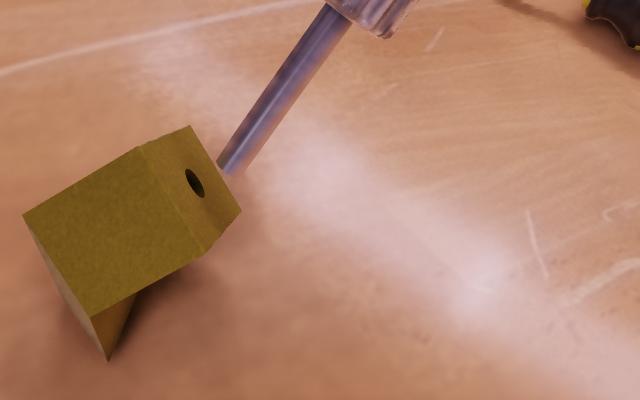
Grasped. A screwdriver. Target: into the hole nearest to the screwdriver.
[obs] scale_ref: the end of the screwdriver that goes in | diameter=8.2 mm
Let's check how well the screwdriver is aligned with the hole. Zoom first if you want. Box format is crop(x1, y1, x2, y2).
crop(130, 50, 320, 240)
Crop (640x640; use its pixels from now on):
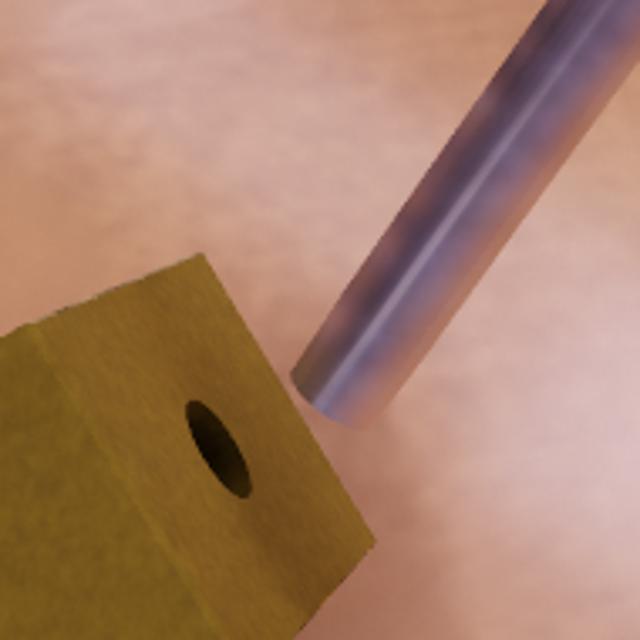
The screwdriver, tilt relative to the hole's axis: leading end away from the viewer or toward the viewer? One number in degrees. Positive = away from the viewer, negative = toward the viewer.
6
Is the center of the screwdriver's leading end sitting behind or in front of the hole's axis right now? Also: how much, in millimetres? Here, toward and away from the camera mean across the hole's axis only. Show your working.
Leading end at (331, 399), hole at (219, 449)
Gap along the axis ≈ 11.1 mm
Pushed straight in, it lands at (215, 465)
Its miss has a component of 11.5 px toward the viewer
Scale that way ≈ 4.04 px/mm
Offset = 11.5 / 4.04 = 2.8 mm
Answer: In front, 2.8 mm
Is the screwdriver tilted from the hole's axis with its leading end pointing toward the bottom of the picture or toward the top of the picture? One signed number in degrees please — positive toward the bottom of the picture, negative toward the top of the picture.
23
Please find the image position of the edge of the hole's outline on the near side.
(202, 458)
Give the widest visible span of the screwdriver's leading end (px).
99 px
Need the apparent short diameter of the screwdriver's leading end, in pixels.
33 px
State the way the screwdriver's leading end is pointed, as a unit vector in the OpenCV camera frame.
[-0.58, 0.75, 0.30]
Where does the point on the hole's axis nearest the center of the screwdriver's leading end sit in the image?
(333, 383)
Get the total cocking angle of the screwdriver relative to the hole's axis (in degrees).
24°
